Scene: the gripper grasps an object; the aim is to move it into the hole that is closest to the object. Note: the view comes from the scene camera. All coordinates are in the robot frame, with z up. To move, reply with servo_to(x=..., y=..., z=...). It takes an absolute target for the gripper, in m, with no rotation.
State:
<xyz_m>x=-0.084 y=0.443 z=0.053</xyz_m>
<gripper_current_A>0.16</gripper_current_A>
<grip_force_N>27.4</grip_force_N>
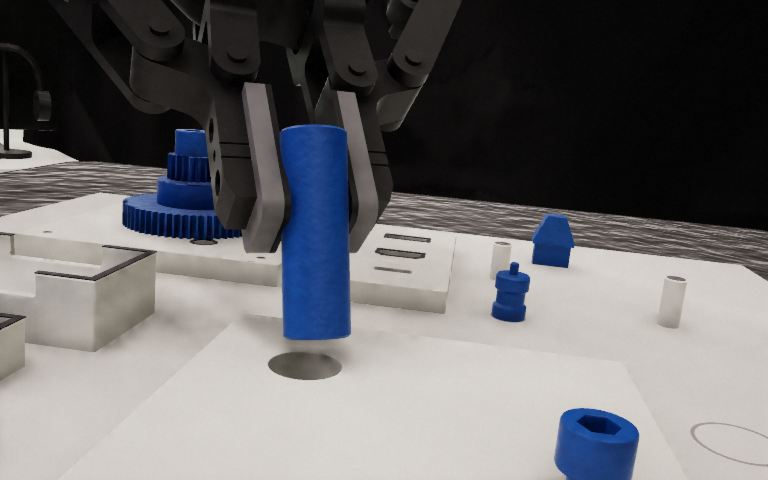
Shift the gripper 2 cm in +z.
servo_to(x=-0.084, y=0.443, z=0.073)

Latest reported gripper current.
0.16 A
